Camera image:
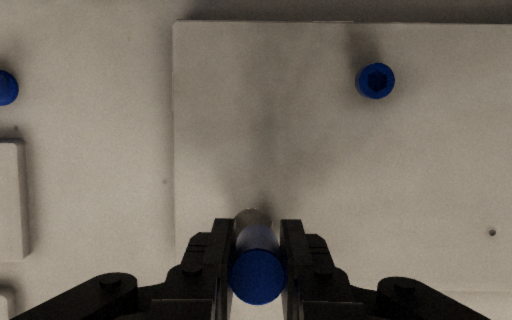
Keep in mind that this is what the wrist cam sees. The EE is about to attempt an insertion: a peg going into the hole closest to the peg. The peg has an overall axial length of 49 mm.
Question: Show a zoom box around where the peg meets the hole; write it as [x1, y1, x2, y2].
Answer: [160, 150, 330, 320]
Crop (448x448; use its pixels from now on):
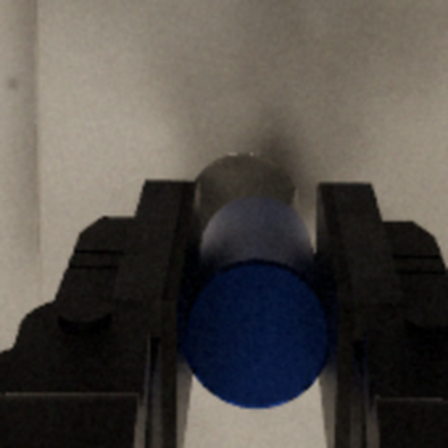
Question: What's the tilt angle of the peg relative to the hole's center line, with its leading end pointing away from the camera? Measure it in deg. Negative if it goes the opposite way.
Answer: 8
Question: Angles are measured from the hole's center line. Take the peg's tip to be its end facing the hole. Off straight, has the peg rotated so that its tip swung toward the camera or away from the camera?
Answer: Away from the camera
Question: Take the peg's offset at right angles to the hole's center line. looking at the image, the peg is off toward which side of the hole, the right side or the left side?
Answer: the right side
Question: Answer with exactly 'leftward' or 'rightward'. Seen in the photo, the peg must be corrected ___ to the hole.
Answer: leftward
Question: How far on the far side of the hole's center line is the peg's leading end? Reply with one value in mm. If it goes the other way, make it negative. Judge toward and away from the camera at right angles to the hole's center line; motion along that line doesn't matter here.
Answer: 4.0
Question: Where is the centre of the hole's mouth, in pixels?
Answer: (242, 207)
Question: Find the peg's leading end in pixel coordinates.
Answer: (256, 249)
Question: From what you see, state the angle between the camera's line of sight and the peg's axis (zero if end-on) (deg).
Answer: 11
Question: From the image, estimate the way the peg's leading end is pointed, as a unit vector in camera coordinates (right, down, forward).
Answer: [0.00, -0.01, 1.00]
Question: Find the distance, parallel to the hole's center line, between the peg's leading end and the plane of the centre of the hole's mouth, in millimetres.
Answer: 7.8 mm
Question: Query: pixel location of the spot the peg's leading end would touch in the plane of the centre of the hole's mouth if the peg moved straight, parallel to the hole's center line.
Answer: (256, 233)
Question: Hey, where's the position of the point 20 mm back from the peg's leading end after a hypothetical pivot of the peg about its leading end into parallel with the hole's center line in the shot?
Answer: (255, 298)
